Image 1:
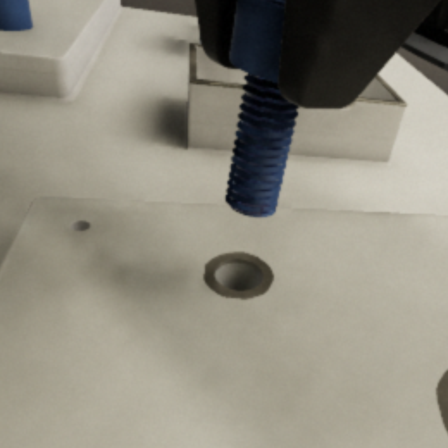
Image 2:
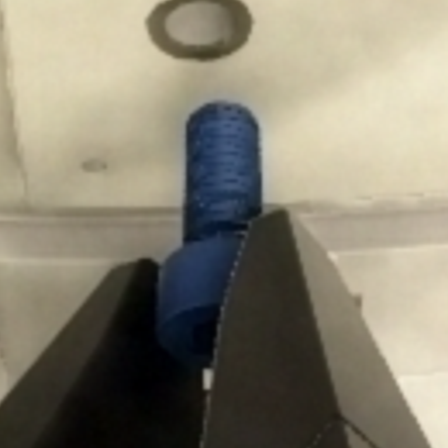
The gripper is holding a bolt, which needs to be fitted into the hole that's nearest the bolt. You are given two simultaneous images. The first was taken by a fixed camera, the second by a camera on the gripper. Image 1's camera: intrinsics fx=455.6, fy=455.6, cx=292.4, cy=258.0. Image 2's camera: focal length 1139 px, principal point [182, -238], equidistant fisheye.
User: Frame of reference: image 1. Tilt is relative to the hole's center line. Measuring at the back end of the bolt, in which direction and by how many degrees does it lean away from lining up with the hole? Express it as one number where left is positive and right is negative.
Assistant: -4°
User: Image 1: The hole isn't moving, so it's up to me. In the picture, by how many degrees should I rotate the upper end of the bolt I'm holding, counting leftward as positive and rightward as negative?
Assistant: 4°
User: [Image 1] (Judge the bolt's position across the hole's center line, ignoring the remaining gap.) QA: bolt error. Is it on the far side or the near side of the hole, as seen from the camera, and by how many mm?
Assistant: Near side, 1.6 mm
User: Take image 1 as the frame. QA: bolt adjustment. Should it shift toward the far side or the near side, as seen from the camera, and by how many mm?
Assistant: Far side, 1.6 mm
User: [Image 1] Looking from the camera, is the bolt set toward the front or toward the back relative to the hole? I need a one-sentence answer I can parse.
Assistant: It is set toward the front.
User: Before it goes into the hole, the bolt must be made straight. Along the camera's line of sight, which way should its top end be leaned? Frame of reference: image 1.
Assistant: Toward the camera
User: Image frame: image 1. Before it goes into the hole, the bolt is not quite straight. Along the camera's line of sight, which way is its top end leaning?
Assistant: Away from the camera
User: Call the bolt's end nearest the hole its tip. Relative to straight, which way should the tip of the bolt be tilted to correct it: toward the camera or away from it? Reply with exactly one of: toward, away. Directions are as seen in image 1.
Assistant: away
